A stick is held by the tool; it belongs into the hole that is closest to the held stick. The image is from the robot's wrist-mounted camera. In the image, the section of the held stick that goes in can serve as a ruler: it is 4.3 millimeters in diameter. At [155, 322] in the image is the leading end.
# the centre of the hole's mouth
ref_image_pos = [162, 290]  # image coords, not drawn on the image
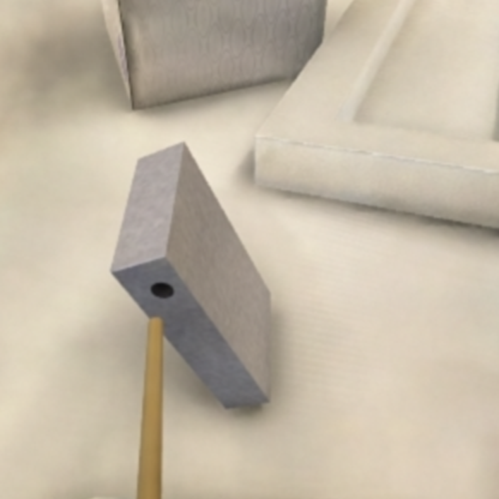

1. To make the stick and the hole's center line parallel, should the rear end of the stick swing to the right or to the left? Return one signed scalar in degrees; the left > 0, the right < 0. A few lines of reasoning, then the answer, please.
Leading end at [155, 322]
30 mm back along its center line: [151, 422]
If it were straight, that would be at [137, 433]
The difference has a component of 12.3 px to the right
At about 4.78 px/mm, that's 12.3 / 4.78 = 2.6 mm
Its rear end leans asin(2.6 / 30) = 5° that way, so its leading end points to the left
So: 5
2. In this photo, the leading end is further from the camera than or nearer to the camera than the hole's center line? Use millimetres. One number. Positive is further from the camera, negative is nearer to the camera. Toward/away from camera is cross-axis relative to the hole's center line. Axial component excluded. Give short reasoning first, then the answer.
Leading end at [155, 322], hole at [162, 290]
Gap along the axis ≈ 7.7 mm
Pushed straight in, it lands at [159, 298]
Its miss has a component of 8.4 px further from the camera
Scale that way ≈ 2.52 px/mm
Offset = 8.4 / 2.52 = 3.3 mm
So: 3.3
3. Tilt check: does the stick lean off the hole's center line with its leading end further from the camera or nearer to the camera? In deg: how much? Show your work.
If it were straight, the stick would be seen about 53° from end-on
It's seen about 43° from end-on
Its rear end leans 53 - 43 = 10° nearer to the camera, so its leading end points further from the camera
So: further, 10°
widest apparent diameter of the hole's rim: 24 px
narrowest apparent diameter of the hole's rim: 15 px
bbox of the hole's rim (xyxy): [150, 282, 174, 298]
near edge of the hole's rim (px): [163, 282]
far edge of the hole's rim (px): [161, 298]
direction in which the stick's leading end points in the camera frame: [-0.01, -0.66, 0.75]
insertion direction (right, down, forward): [0.10, -0.77, 0.63]
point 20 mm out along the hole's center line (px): [151, 356]
